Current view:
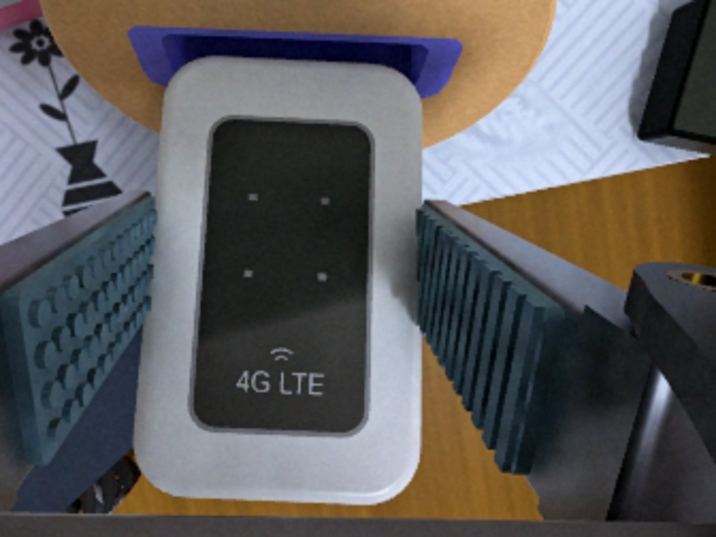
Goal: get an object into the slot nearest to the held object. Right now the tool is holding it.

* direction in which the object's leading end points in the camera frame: [0.04, -0.99, 0.16]
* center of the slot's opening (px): (294, 65)
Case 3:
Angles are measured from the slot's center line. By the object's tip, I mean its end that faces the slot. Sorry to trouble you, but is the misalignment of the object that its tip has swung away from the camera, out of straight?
No
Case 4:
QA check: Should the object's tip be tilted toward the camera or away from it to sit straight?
The tip should be tilted 5.1° away from the camera.
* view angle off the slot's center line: 53.3 degrees
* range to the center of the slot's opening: 12.7 cm
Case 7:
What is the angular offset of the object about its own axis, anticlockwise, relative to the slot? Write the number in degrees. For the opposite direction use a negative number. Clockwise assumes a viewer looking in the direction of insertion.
-1.1
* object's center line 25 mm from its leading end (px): (290, 176)
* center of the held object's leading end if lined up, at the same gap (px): (294, 73)
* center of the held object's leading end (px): (295, 72)
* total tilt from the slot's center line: 5.1 degrees
